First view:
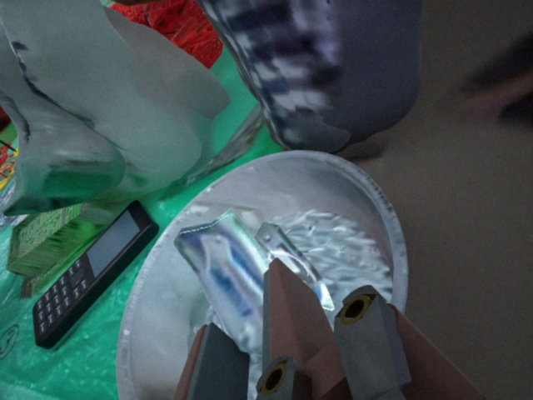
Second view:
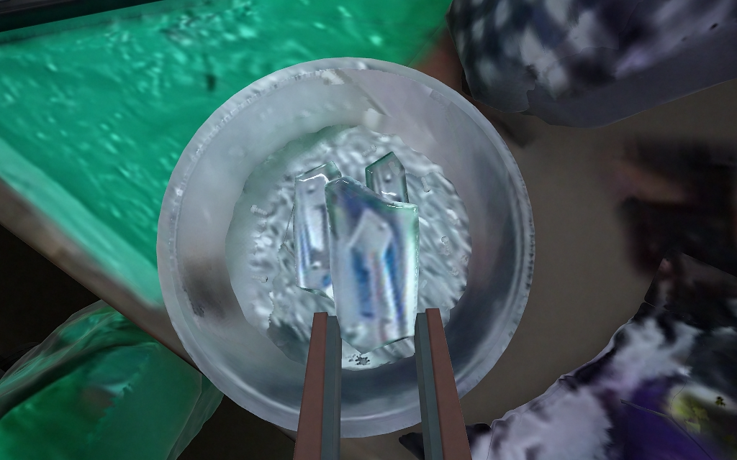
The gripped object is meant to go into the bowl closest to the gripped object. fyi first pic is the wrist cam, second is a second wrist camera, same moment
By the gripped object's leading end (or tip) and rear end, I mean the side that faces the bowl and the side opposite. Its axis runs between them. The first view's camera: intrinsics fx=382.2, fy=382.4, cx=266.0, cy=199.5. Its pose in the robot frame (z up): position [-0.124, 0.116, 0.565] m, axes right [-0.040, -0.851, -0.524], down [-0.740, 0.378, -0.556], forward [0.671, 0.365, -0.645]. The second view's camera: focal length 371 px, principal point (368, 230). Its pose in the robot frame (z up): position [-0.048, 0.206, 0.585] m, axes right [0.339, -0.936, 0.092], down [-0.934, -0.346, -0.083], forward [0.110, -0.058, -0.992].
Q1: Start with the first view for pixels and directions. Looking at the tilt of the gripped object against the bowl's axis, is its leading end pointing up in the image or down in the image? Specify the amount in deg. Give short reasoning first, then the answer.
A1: Leading end at (241, 285)
10 mm back along its center line: (227, 281)
If it were straight, that would be at (226, 274)
The difference has a component of 5.1 px down in the image
At about 2.79 px/mm, that's 5.1 / 2.79 = 1.8 mm
Its rear end leans asin(1.8 / 10) = 10° that way, so its leading end points up in the image
Final answer: 10° up
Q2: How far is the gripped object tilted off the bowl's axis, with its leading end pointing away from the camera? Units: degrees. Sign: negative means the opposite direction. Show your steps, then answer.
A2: Leading end at (241, 285)
10 mm back along its center line: (227, 281)
If it were straight, that would be at (226, 274)
The difference has a component of 4.1 px closer to the camera
At about 1.87 px/mm, that's 4.1 / 1.87 = 2.2 mm
Its rear end leans asin(2.2 / 10) = 13° that way, so its leading end points farther from the camera
Final answer: 13
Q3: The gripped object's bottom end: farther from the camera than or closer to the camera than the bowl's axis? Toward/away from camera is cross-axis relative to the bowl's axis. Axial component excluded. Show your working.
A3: Leading end at (241, 285), bowl at (238, 280)
Gap along the axis ≈ 13.1 mm
Pushed straight in, it lands at (259, 298)
Its miss has a component of 28.2 px closer to the camera
Scale that way ≈ 1.73 px/mm
Offset = 28.2 / 1.73 = 16.3 mm
Final answer: closer
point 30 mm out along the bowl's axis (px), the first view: (194, 247)
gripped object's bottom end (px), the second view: (373, 280)
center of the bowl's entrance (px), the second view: (354, 239)
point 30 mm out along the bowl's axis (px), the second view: (360, 233)
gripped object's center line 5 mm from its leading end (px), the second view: (374, 285)
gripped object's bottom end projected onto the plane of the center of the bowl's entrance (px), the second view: (370, 278)
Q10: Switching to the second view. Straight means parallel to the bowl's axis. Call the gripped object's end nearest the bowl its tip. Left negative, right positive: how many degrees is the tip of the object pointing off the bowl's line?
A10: 4°
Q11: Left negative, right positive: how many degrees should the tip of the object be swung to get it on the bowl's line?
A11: -4°
